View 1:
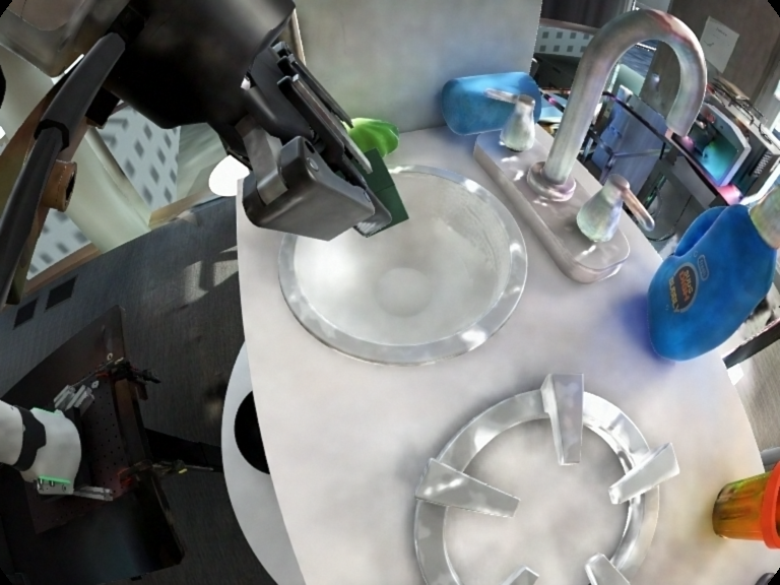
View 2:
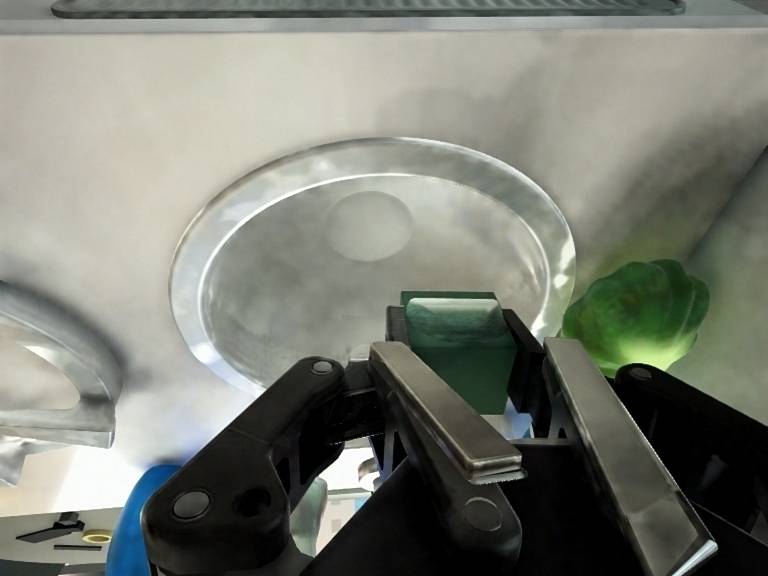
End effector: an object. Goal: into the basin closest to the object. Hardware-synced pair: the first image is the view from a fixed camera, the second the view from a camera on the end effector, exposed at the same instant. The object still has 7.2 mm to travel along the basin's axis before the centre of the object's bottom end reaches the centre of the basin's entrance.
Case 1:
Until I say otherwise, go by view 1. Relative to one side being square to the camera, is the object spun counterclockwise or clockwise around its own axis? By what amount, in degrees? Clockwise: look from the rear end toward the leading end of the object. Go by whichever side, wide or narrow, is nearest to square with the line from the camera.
Clockwise, 5 degrees

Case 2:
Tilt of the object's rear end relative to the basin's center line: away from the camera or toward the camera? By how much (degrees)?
Toward, 9 degrees

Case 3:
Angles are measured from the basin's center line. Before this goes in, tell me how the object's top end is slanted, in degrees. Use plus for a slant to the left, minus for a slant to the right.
+14°

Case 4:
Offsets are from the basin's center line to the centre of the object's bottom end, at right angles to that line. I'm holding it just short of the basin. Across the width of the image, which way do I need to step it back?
To the right.

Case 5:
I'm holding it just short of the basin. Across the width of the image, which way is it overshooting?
To the left.

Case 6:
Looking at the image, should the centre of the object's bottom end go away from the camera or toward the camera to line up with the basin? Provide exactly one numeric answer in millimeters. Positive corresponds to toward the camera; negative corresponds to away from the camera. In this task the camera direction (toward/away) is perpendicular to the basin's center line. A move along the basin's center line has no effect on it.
23.0

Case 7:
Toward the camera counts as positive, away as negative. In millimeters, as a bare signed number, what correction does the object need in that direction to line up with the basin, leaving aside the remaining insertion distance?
23.0
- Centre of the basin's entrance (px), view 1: (402, 240)
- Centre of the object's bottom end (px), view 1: (379, 208)
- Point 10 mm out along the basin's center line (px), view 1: (402, 230)
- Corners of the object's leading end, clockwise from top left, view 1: (352, 199), (392, 181), (410, 219), (366, 239)
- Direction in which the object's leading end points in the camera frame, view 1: [0.28, 0.35, 0.89]
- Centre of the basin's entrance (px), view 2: (379, 323)
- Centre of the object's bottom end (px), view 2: (443, 322)
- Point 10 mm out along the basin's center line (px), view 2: (381, 341)
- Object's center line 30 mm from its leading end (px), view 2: (455, 371)
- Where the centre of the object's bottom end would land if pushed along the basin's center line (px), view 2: (440, 309)
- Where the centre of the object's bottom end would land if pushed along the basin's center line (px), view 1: (380, 216)
